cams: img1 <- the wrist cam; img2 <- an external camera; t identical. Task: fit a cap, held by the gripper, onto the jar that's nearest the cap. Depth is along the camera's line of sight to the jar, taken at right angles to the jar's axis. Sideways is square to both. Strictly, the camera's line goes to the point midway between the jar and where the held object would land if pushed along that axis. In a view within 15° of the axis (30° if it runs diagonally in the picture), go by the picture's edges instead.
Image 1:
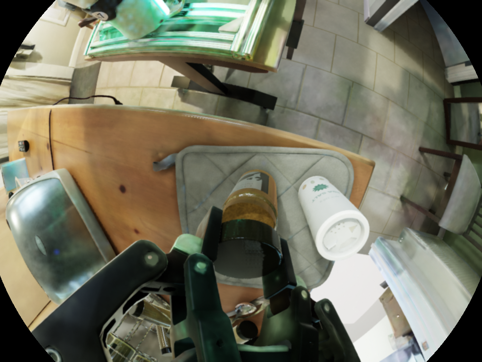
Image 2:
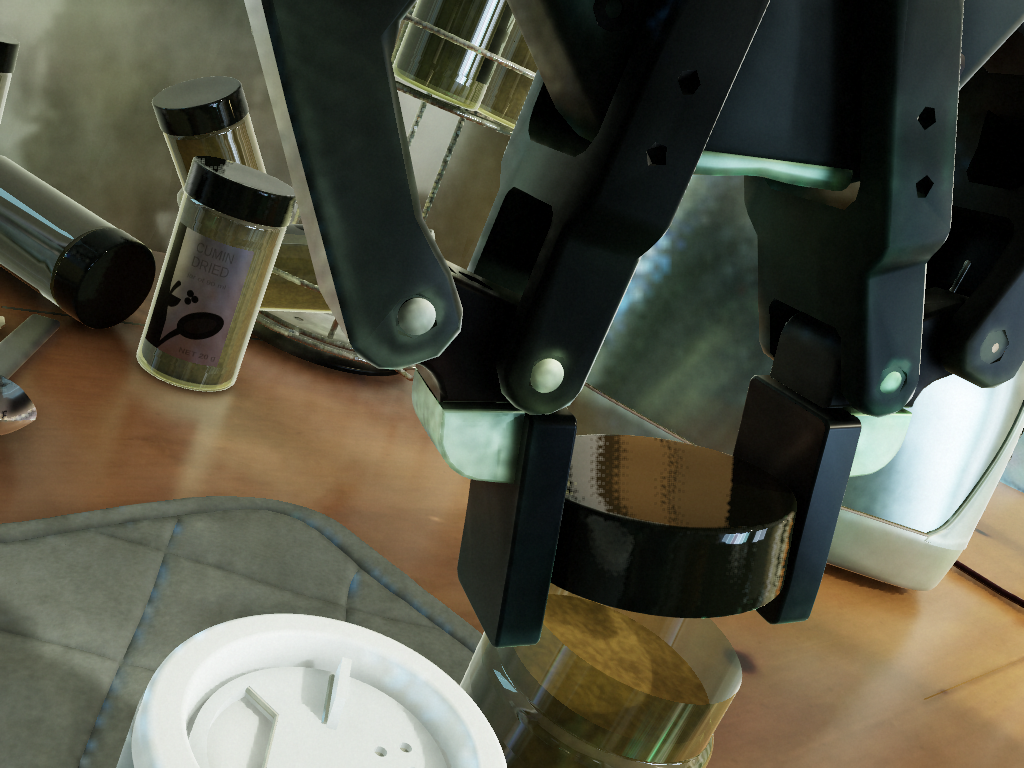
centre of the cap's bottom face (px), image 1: (244, 243)
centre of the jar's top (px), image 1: (247, 223)
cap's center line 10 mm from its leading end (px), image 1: (243, 257)
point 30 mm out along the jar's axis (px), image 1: (240, 249)
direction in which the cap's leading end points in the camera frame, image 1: [0.04, -0.53, 0.85]
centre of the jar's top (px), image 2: (610, 662)
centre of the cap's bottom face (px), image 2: (646, 553)
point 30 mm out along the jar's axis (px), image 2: (686, 513)
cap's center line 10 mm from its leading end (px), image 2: (654, 496)
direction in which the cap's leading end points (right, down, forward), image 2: [-0.10, 0.97, 0.24]
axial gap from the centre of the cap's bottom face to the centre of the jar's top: 21 mm
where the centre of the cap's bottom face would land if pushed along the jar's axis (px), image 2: (595, 653)
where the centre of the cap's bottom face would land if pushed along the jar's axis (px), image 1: (248, 226)
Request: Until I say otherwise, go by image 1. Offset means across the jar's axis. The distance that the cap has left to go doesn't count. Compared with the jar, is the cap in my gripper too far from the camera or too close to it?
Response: It's too far from the camera.
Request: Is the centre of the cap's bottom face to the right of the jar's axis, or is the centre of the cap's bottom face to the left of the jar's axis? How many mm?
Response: right, 1 mm
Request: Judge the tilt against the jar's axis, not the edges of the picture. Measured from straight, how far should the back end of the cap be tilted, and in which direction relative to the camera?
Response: 14°, toward the camera
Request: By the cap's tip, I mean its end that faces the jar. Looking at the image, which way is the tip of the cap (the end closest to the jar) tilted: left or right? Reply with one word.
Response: left
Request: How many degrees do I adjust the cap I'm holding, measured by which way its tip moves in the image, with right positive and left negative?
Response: 10°
